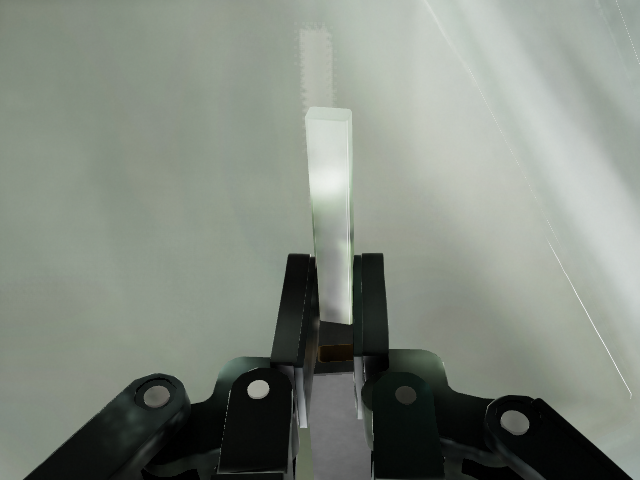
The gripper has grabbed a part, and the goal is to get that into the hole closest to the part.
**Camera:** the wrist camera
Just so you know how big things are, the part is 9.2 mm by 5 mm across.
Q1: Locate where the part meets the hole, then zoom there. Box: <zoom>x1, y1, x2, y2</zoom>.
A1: <zoom>270, 170, 460, 360</zoom>
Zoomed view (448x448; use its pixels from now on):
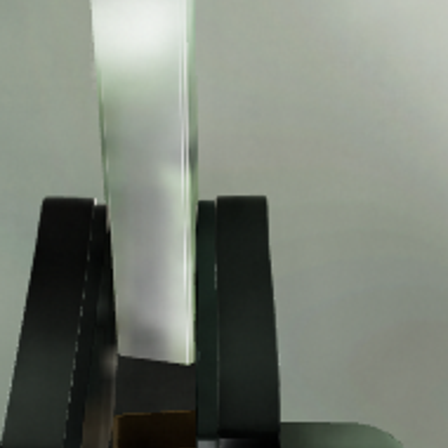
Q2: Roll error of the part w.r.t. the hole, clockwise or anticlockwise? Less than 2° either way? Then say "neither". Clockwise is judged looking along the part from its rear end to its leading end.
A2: clockwise
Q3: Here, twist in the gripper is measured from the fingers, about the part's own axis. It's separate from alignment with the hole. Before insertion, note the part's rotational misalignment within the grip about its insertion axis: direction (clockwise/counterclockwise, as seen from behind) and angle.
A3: Clockwise, 11°
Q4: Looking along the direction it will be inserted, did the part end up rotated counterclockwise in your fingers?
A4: No
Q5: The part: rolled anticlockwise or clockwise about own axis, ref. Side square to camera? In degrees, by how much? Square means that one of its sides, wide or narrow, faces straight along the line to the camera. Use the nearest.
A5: clockwise, 13°
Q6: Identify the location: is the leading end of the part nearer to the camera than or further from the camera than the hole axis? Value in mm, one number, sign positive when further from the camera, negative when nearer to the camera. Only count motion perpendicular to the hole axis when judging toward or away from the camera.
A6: 2.3
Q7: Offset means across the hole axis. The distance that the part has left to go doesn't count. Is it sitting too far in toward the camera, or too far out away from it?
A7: Too far out away from it
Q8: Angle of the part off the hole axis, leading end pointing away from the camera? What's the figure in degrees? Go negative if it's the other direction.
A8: 10
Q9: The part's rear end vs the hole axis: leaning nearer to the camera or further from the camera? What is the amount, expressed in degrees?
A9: nearer, 10°
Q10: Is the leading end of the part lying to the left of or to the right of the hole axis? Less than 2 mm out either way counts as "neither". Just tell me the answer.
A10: neither
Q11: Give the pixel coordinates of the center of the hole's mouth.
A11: (164, 431)
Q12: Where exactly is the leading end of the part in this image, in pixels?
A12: (158, 346)
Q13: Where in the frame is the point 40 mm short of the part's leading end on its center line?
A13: (145, 54)
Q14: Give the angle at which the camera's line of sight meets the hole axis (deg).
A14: 51°
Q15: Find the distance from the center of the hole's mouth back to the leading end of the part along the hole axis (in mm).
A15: 10.3 mm
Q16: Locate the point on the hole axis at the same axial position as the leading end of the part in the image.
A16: (160, 358)
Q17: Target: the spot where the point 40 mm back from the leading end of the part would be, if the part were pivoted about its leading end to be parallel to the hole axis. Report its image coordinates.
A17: (142, 18)
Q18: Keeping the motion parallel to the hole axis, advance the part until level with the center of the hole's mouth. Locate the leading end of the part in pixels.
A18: (162, 418)
